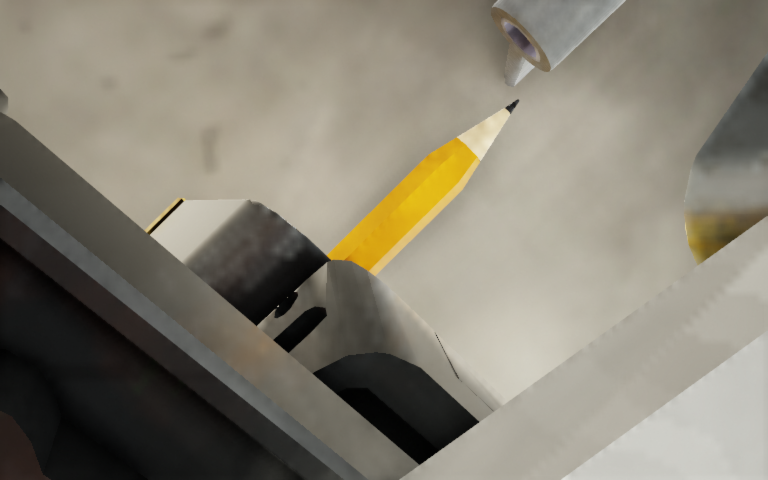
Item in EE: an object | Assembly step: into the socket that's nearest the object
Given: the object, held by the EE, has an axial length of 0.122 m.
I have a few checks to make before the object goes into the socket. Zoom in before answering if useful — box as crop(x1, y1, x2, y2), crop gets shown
crop(420, 0, 700, 280)
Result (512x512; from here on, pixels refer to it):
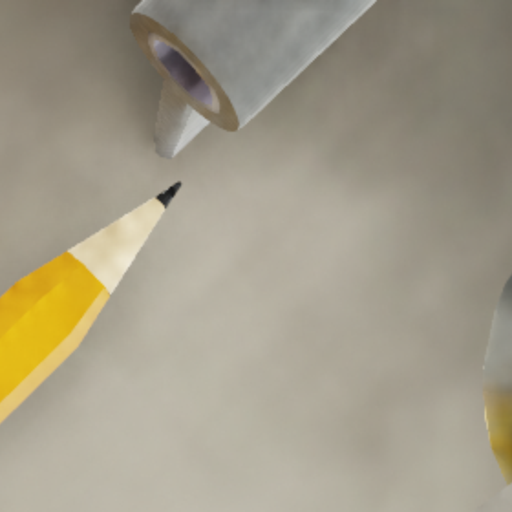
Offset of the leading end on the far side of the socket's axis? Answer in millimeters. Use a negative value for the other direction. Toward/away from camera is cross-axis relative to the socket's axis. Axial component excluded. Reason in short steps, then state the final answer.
Leading end at (180, 182), socket at (183, 73)
Gap along the axis ≈ 4.8 mm
Pushed straight in, it lands at (221, 144)
Its miss has a component of 20.6 px away from the camera
Scale that way ≈ 2.96 px/mm
Offset = 20.6 / 2.96 = 7.0 mm
Final answer: +7.0
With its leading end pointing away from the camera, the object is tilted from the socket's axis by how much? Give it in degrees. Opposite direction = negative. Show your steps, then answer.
If it were straight, the object would be seen about 79° from end-on
It's seen about 79° from end-on
Its rear end leans 79 - 79 = 0°
Final answer: 0
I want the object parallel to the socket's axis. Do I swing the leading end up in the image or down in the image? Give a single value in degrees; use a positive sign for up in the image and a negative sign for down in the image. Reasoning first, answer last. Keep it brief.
Leading end at (180, 182)
20 mm back along its center line: (13, 347)
If it were straight, that would be at (10, 343)
The difference has a component of 5.3 px down in the image
At about 11.64 px/mm, that's 5.3 / 11.64 = 0.5 mm
Its rear end leans asin(0.5 / 20) = 1° that way, so its leading end points up in the image
Final answer: -1
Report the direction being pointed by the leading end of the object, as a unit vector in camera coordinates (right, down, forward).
[0.71, -0.70, -0.04]
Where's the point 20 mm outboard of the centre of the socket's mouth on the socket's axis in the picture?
(3, 243)
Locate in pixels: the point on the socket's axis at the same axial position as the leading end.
(140, 113)
